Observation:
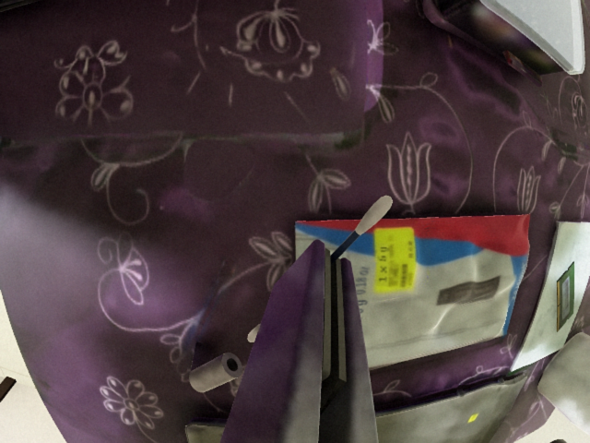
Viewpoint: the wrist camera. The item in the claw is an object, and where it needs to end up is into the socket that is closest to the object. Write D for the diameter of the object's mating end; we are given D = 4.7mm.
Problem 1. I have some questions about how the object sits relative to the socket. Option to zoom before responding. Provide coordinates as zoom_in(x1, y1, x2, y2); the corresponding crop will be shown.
zoom_in(180, 310, 280, 410)
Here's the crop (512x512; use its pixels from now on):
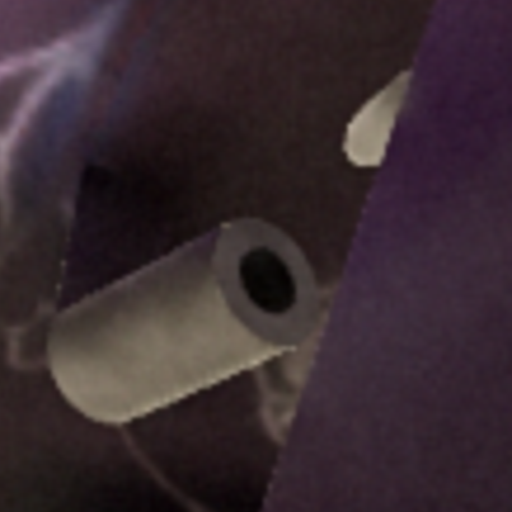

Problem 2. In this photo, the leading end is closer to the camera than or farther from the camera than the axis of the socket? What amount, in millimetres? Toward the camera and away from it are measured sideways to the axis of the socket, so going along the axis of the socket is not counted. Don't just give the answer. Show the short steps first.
Leading end at (355, 154), socket at (267, 280)
Gap along the axis ≈ 14.8 mm
Pushed straight in, it lands at (239, 219)
Its miss has a component of 6.0 px farther from the camera
Scale that way ≈ 7.58 px/mm
Offset = 6.0 / 7.58 = 0.8 mm
Final answer: Farther, 0.8 mm
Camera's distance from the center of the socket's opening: 13.8 cm
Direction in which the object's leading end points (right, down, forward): [-0.58, 0.70, 0.41]
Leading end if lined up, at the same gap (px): (386, 219)
